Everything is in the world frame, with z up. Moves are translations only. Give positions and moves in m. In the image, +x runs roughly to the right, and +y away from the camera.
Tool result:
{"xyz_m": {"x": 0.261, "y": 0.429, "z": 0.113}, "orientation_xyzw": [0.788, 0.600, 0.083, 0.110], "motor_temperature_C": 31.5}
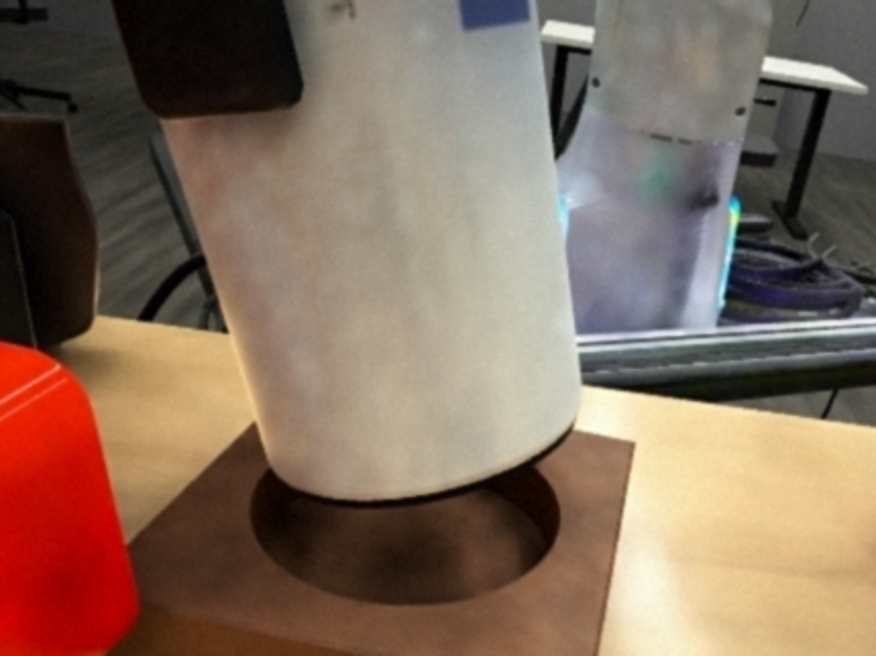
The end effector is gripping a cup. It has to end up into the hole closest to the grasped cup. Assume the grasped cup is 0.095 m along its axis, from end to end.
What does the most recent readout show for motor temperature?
31.5 C
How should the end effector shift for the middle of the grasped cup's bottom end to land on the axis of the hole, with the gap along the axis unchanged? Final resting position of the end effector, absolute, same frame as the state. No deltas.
{"x": 0.258, "y": 0.427, "z": 0.113}
